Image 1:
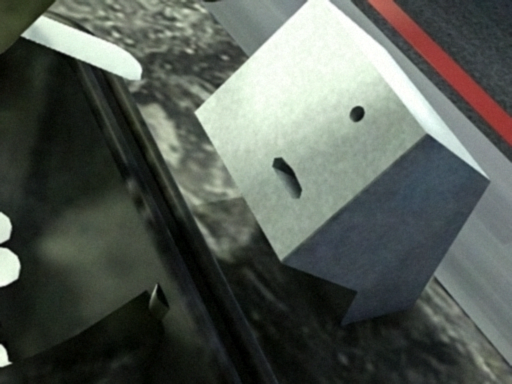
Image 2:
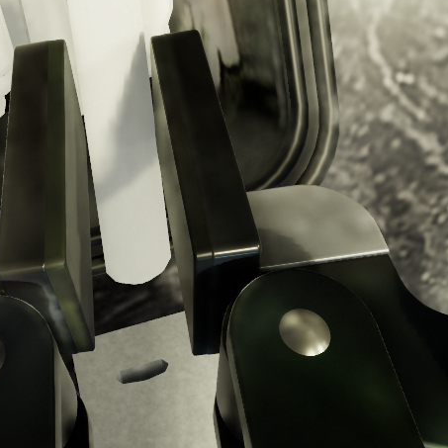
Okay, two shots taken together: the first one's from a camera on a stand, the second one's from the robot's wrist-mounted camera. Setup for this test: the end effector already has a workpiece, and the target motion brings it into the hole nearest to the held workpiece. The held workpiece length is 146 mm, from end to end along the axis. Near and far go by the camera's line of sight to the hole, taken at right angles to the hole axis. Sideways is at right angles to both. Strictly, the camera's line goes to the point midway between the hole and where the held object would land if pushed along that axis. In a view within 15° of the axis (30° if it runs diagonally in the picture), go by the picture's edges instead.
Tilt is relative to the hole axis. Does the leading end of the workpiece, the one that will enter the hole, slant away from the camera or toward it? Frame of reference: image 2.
toward
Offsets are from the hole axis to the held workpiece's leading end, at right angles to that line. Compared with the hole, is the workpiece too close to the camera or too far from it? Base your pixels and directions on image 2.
Too close
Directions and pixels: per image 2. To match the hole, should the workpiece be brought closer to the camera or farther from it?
Farther
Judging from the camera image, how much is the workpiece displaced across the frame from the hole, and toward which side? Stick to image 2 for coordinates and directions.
5 mm toward the right
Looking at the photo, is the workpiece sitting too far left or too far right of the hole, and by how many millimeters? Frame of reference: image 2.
Too far right, 5 mm
